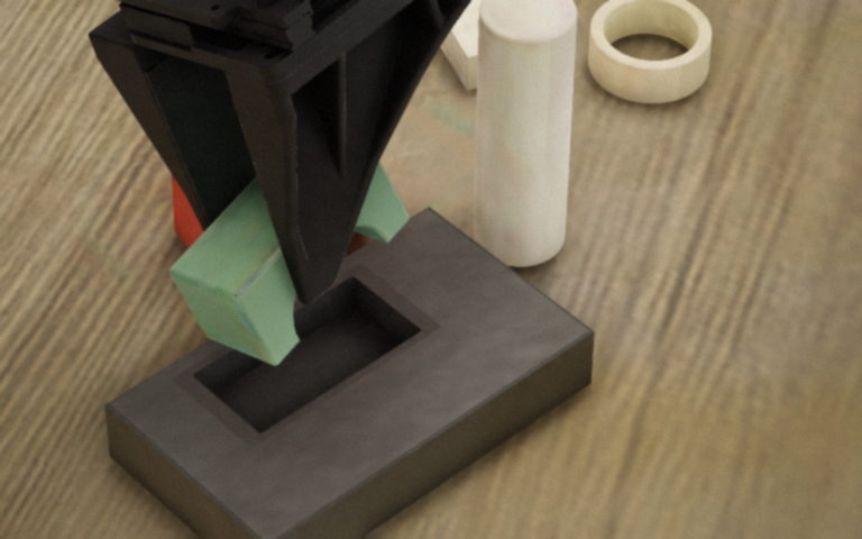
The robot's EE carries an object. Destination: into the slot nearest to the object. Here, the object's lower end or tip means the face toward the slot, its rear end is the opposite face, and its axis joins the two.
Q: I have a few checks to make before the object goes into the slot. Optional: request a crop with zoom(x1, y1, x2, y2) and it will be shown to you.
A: zoom(160, 100, 550, 490)
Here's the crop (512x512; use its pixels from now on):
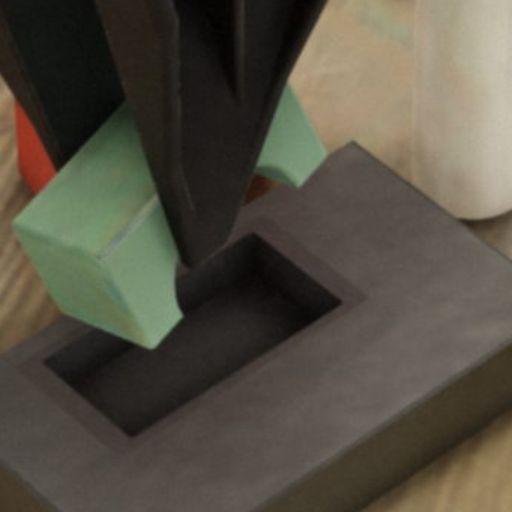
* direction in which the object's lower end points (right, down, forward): [0.36, 0.68, 0.64]
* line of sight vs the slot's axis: 44°
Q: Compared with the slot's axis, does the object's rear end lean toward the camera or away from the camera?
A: away
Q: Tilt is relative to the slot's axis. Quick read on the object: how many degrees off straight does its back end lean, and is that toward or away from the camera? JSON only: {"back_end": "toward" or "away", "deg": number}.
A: {"back_end": "away", "deg": 2}
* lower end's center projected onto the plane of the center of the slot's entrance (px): (198, 328)
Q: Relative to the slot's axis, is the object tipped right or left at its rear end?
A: left
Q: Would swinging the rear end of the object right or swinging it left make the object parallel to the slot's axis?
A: right
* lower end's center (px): (195, 234)
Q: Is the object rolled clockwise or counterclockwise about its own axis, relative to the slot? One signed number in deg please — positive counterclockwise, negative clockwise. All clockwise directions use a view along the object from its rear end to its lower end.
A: 7
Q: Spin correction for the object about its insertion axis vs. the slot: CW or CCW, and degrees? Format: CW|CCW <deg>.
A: CW 7
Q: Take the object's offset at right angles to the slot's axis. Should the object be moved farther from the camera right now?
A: No
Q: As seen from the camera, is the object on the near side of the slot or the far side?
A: far
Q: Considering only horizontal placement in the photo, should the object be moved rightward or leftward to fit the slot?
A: It should be moved leftward.
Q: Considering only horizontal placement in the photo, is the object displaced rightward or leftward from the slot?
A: It's displaced rightward.
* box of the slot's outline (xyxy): [40, 231, 344, 438]
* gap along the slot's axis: 28.9 mm
